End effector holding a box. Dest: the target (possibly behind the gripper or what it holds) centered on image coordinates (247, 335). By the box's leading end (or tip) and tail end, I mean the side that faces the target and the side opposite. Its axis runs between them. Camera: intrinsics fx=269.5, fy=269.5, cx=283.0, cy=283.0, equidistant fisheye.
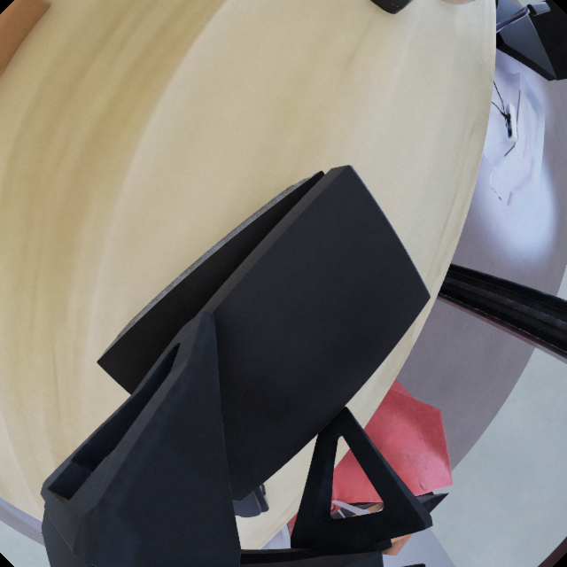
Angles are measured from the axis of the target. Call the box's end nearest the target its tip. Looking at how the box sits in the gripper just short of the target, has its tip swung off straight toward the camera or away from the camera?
Its tip has swung 3° toward the camera.
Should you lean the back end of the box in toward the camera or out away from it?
toward
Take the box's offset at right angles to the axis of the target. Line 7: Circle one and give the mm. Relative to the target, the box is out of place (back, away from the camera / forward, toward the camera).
Back, away from the camera, 8.0 mm
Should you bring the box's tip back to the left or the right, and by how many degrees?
The right, 11°
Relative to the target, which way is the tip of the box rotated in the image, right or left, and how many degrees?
Left, 11 degrees
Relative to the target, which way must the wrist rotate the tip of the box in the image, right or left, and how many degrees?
Right, 11 degrees
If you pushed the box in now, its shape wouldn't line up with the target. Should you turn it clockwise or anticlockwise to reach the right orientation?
Turn it clockwise.
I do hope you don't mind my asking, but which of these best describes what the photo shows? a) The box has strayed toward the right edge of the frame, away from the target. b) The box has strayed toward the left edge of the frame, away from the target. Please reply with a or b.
a
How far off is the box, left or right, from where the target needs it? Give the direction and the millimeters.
8.2 mm right
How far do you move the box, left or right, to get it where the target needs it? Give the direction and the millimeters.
8.2 mm left
